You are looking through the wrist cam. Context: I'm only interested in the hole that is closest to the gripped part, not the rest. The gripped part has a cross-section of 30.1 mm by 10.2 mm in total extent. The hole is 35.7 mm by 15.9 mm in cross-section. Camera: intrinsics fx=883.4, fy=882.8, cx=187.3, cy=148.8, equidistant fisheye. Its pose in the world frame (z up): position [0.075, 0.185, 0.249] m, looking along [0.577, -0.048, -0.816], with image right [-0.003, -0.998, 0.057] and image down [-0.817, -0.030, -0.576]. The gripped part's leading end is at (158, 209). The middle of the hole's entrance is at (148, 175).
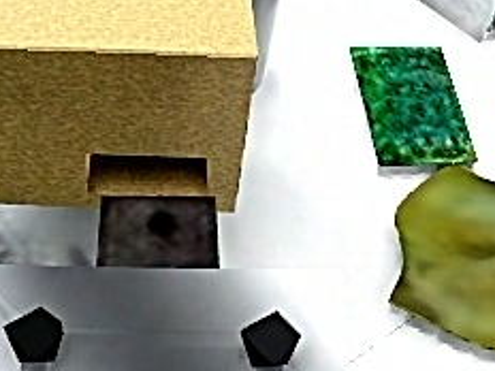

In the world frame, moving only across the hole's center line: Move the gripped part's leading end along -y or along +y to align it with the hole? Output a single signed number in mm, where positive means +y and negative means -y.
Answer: +2.9

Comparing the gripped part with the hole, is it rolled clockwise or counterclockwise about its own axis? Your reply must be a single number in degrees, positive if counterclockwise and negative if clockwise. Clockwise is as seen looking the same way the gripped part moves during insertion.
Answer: +2

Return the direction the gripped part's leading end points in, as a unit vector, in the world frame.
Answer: [0.98, 0.00, -0.20]

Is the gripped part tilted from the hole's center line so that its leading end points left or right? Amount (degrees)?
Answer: 0°

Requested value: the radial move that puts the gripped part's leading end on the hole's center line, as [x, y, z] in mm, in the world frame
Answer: [-1.6, 2.9, -8.1]

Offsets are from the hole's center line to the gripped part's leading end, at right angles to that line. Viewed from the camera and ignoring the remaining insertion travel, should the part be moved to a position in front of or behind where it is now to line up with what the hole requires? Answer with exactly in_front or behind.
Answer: behind

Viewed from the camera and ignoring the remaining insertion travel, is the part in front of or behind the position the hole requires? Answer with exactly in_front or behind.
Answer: in_front

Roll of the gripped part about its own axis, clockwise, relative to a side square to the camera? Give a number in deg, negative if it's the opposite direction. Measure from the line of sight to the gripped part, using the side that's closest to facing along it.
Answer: 0

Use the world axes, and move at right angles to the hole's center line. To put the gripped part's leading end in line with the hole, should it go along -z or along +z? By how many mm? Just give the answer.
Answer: -z, 8.1 mm

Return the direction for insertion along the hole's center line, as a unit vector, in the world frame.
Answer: [0.98, 0.00, -0.20]
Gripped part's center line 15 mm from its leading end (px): (158, 252)
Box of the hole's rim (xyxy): [86, 153, 212, 196]
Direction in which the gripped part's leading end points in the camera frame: [-0.02, -0.68, 0.73]
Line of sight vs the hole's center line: 45°
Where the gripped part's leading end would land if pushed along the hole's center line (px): (159, 155)
